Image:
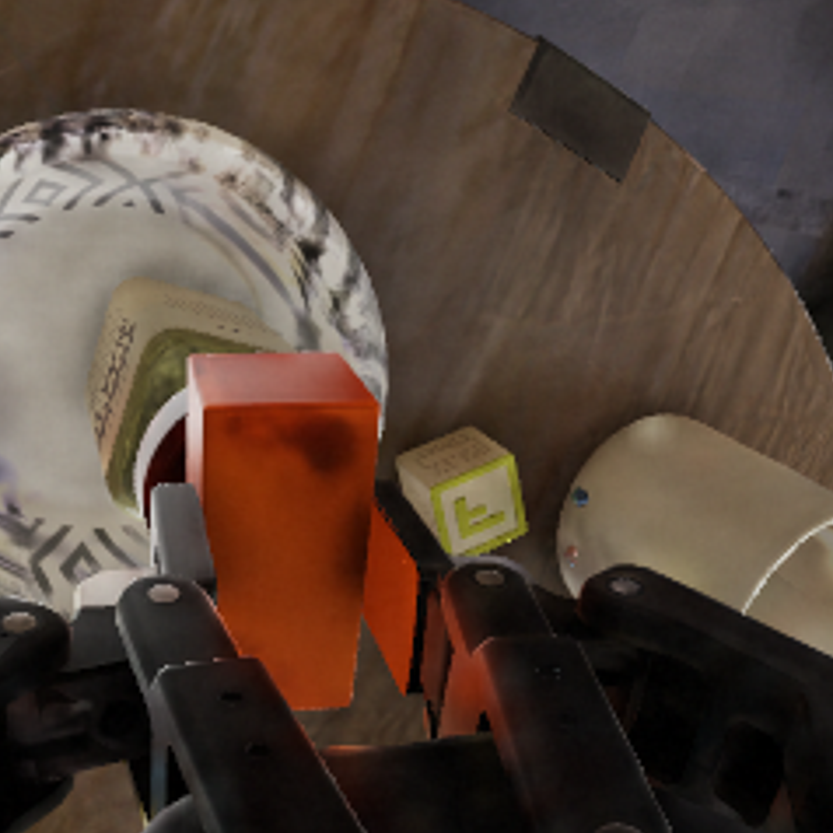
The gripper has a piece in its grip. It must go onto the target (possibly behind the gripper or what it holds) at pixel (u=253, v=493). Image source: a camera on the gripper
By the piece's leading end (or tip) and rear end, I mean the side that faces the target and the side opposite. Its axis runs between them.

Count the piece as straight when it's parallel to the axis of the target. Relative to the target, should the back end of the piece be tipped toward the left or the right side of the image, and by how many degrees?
Toward the right side, 5 degrees

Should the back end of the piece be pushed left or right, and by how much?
Right, 5°

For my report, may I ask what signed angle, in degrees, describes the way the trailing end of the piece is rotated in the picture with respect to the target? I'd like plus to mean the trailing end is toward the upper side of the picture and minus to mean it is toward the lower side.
-3°

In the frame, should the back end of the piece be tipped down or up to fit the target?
up
